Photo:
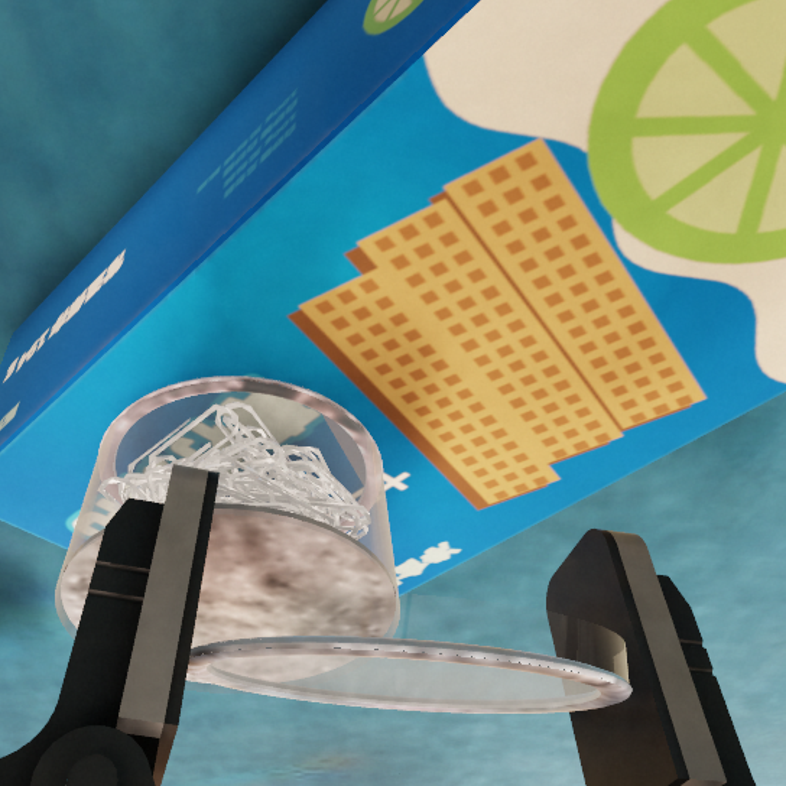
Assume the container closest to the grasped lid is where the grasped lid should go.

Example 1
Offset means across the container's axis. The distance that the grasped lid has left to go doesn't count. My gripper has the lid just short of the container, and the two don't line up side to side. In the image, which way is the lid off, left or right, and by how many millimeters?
Right, 26.4 mm
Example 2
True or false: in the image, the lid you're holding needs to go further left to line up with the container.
True
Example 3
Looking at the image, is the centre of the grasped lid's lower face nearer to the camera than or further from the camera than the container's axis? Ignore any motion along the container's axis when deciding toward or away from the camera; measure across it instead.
nearer
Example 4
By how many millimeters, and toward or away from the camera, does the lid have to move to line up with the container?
21.4 mm away from the camera.
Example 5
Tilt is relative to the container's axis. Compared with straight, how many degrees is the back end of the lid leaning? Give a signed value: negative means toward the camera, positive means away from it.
+19°
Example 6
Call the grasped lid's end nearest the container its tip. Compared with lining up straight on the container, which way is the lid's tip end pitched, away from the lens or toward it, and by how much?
Toward the lens, 19°
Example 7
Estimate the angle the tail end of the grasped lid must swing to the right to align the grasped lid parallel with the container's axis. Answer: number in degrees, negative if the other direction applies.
4
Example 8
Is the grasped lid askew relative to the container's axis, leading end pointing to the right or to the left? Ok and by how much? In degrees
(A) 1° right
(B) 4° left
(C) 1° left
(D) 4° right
D
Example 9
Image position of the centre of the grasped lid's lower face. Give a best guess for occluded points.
(400, 639)
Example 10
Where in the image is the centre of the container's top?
(229, 608)
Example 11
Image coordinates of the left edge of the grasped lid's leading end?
(187, 623)
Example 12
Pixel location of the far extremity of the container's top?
(237, 687)
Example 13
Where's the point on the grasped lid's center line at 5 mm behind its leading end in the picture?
(399, 677)
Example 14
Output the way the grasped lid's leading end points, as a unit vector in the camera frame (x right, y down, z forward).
[0.07, -0.87, 0.48]
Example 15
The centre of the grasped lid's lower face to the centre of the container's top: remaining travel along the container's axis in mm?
16.8 mm
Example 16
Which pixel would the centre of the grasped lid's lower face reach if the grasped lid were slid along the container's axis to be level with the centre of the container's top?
(392, 537)
